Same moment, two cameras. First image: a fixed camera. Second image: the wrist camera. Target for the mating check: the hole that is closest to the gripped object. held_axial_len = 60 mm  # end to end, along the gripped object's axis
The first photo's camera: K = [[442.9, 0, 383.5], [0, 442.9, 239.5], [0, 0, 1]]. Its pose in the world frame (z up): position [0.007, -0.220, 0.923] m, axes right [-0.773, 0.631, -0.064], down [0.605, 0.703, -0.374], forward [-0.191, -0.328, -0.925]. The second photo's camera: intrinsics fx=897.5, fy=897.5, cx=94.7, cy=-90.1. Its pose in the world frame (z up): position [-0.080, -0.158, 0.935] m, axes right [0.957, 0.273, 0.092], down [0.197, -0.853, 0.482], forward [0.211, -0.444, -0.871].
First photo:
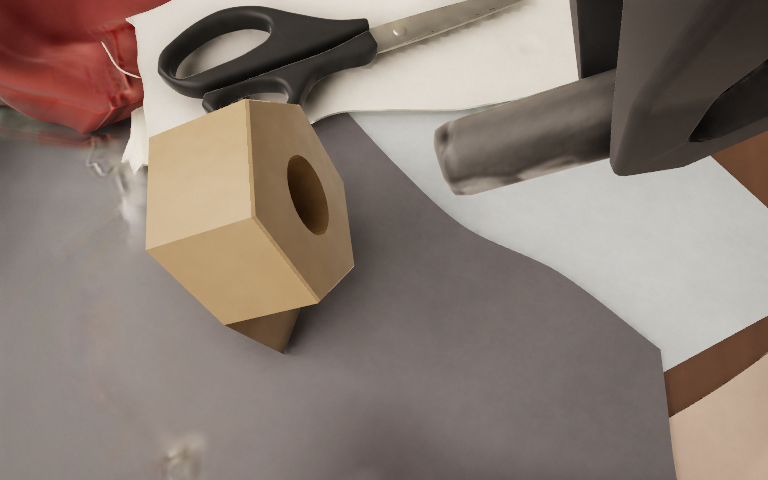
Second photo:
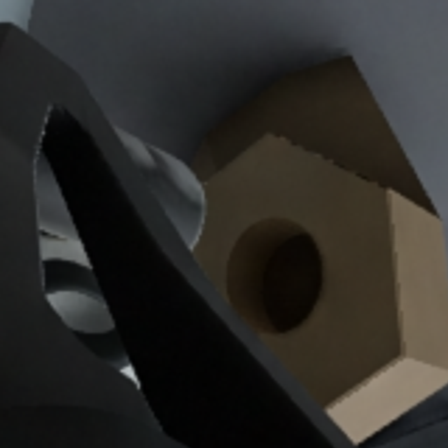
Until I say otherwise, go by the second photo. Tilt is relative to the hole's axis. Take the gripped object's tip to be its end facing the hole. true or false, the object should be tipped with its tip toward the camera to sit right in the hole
false

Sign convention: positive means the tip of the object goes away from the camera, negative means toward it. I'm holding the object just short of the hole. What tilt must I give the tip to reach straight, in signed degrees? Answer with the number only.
3

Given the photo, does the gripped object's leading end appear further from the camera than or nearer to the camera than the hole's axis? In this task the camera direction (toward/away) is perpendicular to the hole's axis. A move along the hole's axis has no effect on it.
further

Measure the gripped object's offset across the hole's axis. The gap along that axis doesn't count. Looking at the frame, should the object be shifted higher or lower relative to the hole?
Lower

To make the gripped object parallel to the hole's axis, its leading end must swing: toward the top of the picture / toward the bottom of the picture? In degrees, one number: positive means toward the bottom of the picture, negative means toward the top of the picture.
-1

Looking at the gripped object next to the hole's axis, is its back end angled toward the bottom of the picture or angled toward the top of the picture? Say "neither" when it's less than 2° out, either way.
neither
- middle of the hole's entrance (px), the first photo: (309, 195)
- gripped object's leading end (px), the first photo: (438, 163)
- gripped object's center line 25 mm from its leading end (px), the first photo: (558, 128)
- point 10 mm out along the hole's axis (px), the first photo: (348, 182)
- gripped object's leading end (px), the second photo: (171, 219)
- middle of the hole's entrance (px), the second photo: (272, 274)
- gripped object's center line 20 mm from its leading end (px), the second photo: (86, 182)
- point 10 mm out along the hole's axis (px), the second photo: (243, 263)
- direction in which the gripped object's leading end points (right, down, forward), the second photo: [0.64, 0.47, 0.61]
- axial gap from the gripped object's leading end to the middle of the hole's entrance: 30.3 mm
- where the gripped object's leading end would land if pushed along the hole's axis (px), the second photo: (267, 257)
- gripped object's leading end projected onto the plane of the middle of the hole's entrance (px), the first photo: (315, 201)
